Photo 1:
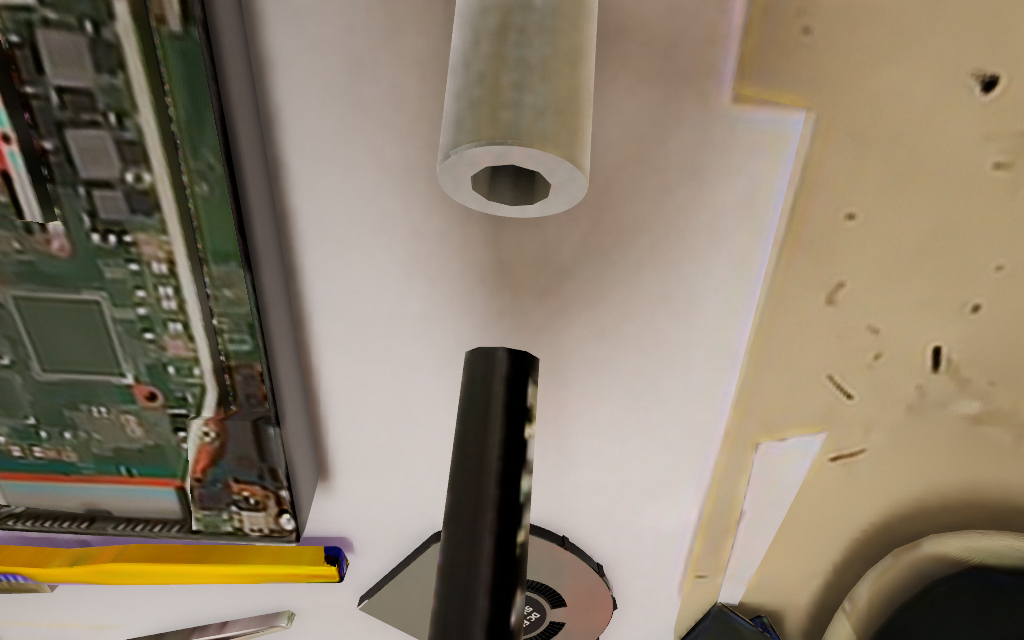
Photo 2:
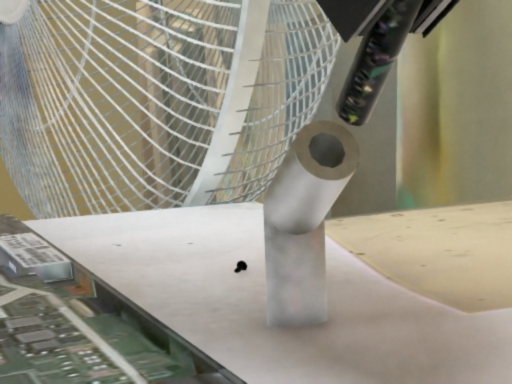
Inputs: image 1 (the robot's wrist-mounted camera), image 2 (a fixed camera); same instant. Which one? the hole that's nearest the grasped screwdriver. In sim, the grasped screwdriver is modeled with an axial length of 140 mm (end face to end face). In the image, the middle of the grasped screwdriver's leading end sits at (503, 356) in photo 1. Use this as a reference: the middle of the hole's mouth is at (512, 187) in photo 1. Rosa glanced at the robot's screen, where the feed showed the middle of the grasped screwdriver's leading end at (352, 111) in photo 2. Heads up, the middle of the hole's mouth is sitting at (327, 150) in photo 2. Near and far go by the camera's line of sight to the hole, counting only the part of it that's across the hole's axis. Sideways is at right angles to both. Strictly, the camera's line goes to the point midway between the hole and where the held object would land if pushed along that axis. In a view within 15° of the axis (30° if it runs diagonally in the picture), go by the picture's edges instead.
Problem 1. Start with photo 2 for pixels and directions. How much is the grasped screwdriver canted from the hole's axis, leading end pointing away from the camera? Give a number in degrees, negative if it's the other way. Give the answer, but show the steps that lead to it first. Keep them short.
If it were straight, the grasped screwdriver would be seen about 34° from end-on
It's seen about 39° from end-on
Its tail end leans 39 - 34 = 5° away from the camera, so its leading end points toward the camera
So: -5
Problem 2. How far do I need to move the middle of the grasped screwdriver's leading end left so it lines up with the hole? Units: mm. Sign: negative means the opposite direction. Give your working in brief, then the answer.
Leading end at (352, 111), hole at (327, 150)
Gap along the axis ≈ 22.9 mm
Pushed straight in, it lands at (329, 149)
Its miss has a component of 1.2 px right
Scale that way ≈ 3.38 px/mm
Offset = 1.2 / 3.38 = 0.4 mm
So: 0.4
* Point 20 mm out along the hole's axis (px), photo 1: (500, 333)
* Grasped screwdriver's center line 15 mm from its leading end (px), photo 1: (491, 482)
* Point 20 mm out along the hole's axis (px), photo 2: (347, 117)
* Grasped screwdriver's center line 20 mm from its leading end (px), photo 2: (371, 68)
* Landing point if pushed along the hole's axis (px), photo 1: (517, 187)
